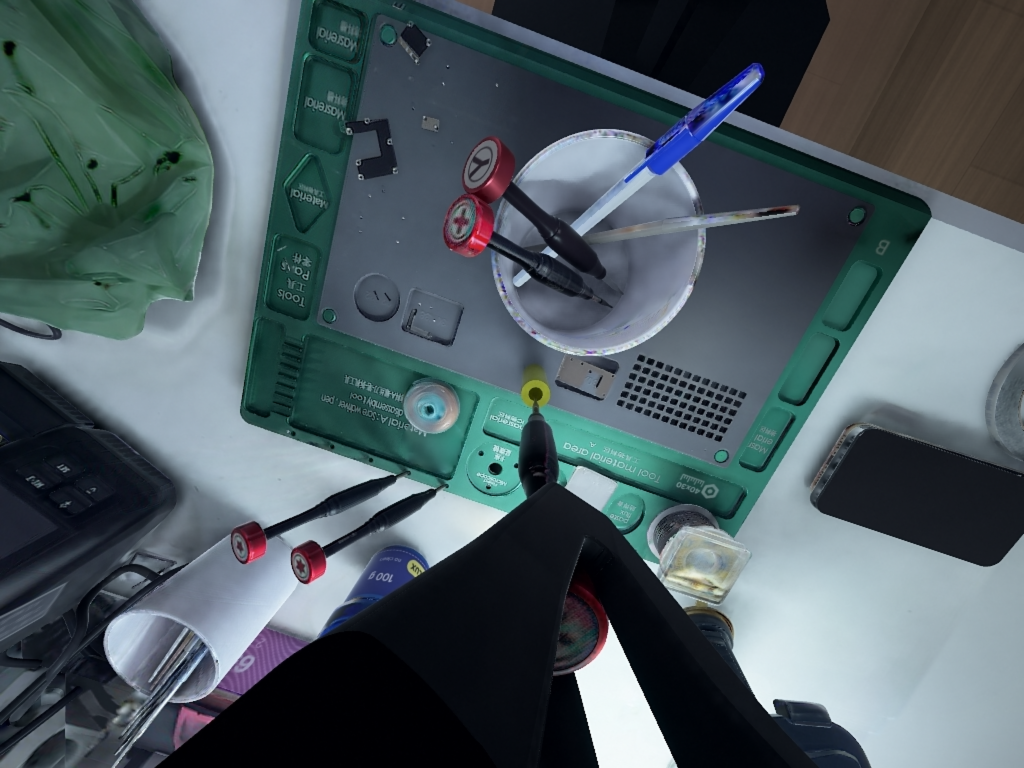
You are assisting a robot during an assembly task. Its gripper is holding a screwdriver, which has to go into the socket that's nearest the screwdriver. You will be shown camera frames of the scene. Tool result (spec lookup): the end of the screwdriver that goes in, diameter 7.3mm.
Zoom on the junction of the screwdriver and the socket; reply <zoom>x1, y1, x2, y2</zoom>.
<zoom>480, 360, 580, 460</zoom>
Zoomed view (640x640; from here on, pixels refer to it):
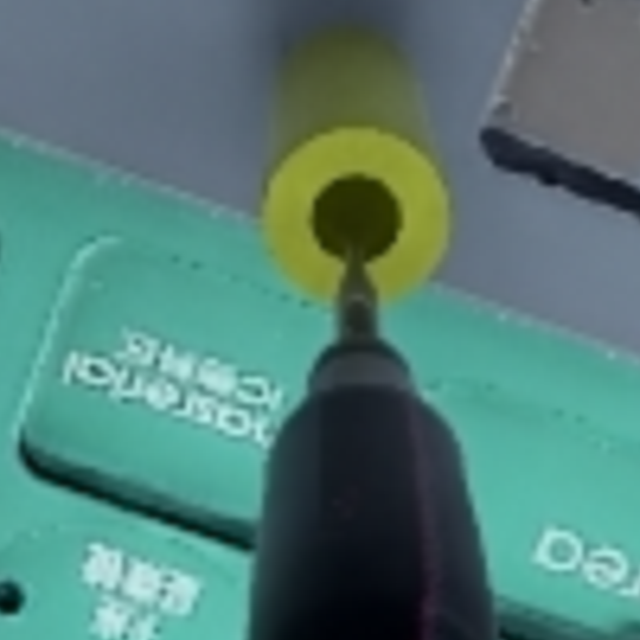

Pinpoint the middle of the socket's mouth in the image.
[356, 219]

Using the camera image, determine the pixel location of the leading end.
[354, 248]

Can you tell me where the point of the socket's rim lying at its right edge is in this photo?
[402, 215]

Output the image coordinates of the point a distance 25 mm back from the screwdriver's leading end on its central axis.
[358, 338]

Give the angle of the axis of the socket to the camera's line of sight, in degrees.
15

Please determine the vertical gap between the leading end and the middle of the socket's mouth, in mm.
3.2

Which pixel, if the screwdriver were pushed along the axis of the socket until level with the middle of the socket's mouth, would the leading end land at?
[353, 238]

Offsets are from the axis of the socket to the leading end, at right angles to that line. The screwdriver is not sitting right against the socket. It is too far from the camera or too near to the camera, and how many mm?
Too far from the camera, by 1.7 mm.

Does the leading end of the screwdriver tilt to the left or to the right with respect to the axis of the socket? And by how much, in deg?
0°

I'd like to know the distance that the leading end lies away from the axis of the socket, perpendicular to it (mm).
1.7
